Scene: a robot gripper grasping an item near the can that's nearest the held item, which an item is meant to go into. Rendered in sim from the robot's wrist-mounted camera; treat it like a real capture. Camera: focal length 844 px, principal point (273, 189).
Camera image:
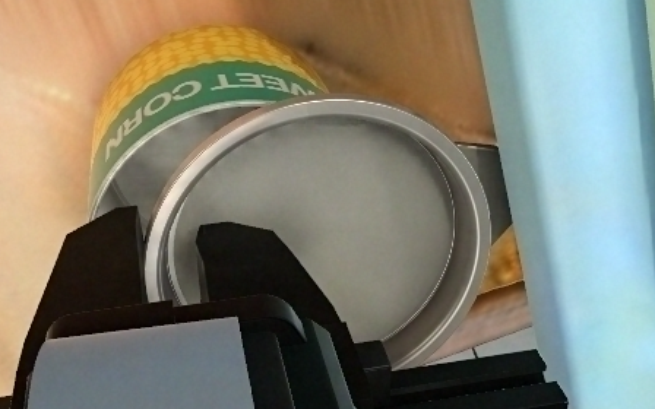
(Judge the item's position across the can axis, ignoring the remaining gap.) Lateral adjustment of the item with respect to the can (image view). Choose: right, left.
Left
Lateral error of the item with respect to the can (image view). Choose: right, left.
Right
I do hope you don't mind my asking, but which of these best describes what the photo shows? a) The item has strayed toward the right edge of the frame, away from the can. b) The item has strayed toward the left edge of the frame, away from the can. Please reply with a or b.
a
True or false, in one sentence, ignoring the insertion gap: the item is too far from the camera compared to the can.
False, it is not too far from the camera.
